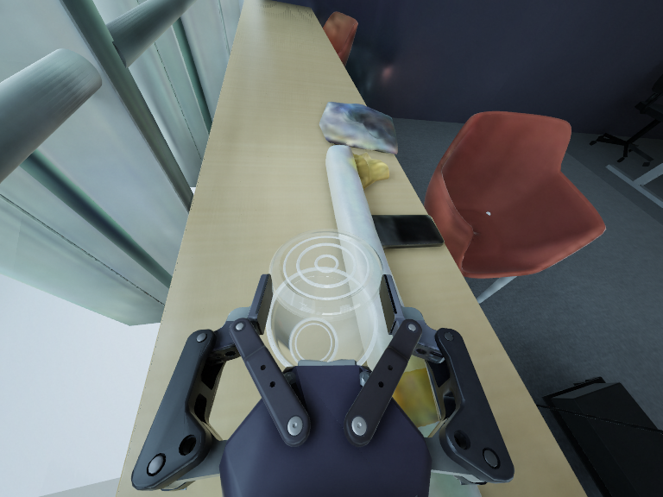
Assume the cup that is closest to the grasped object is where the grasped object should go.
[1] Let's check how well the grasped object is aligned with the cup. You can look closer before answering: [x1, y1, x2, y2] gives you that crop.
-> [150, 170, 470, 490]
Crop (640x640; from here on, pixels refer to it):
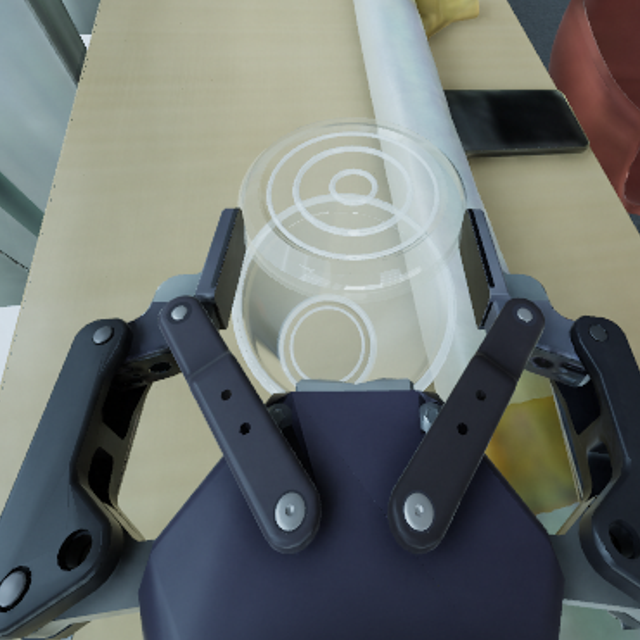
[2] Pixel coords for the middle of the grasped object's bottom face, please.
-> (353, 199)
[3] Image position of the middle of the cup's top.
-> (348, 290)
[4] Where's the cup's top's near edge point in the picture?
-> (311, 417)
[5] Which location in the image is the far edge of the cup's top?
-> (375, 196)
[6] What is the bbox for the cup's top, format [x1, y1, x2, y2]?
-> [231, 192, 457, 421]
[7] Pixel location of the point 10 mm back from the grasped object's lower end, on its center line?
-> (353, 183)
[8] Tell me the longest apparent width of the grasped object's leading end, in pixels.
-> 228
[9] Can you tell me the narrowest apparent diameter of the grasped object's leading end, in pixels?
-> 174
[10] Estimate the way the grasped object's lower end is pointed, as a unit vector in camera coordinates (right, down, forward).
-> [-0.02, 0.73, 0.68]
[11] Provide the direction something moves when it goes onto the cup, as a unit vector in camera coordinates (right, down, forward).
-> [-0.14, 0.56, 0.82]
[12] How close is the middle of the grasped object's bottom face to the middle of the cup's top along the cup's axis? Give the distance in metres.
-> 0.0148 m
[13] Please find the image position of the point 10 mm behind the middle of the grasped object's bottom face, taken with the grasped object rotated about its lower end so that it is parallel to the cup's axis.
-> (356, 187)
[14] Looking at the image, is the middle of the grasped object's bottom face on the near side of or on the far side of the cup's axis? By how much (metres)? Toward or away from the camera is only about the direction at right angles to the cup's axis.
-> 0.0335 m to the far side
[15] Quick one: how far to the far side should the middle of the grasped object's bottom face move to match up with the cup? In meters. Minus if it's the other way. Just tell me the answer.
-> -0.0335
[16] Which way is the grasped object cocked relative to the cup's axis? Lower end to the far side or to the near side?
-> near side
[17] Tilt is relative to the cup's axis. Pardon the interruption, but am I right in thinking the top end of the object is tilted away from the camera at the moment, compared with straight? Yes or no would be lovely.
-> Yes
